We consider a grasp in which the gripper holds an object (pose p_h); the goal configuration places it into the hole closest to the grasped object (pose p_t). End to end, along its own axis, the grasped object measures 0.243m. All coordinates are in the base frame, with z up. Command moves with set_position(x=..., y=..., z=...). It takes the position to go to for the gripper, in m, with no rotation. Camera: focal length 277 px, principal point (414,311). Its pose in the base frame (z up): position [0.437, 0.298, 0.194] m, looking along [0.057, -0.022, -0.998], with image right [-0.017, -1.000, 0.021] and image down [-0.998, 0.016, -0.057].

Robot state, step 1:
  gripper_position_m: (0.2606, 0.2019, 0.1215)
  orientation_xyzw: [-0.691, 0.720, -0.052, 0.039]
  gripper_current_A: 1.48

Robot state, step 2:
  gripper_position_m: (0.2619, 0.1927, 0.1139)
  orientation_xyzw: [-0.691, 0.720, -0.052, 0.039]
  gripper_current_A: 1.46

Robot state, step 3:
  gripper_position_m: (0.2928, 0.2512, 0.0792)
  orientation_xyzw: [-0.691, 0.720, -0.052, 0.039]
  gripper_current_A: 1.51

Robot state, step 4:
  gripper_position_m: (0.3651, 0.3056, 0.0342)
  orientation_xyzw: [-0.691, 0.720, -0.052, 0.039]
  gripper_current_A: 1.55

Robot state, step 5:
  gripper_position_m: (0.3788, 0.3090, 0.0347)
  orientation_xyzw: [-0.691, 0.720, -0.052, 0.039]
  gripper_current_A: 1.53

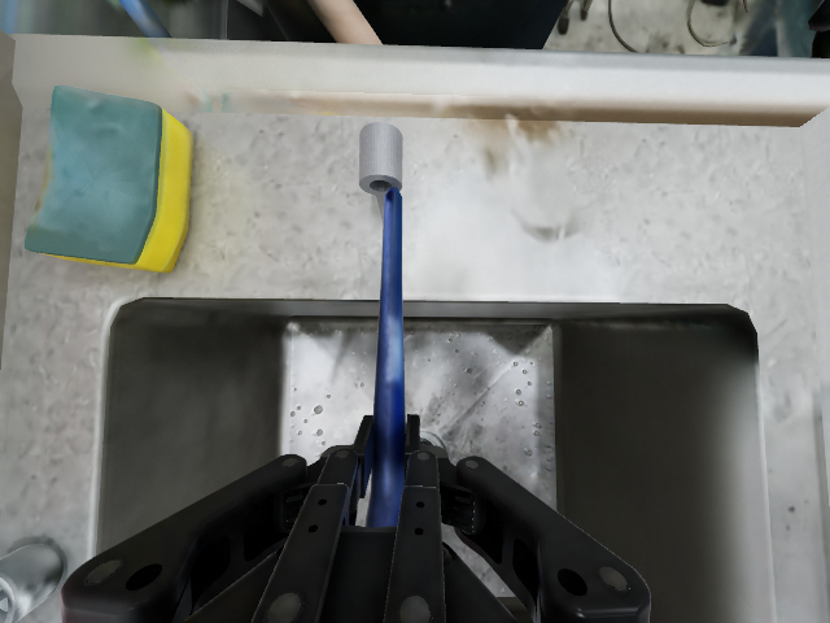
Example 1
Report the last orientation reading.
[-0.691, 0.720, -0.052, 0.039]

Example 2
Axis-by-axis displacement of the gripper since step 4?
(0.0137, 0.0034, 0.0005)
